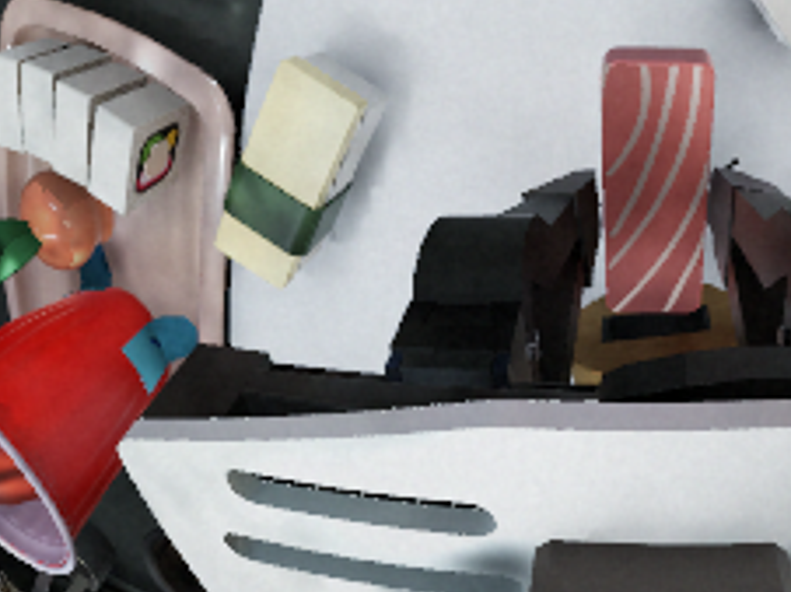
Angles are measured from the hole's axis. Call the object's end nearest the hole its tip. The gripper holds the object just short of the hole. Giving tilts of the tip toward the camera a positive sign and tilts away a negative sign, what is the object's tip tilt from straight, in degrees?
-12°

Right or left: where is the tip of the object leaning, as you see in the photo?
left
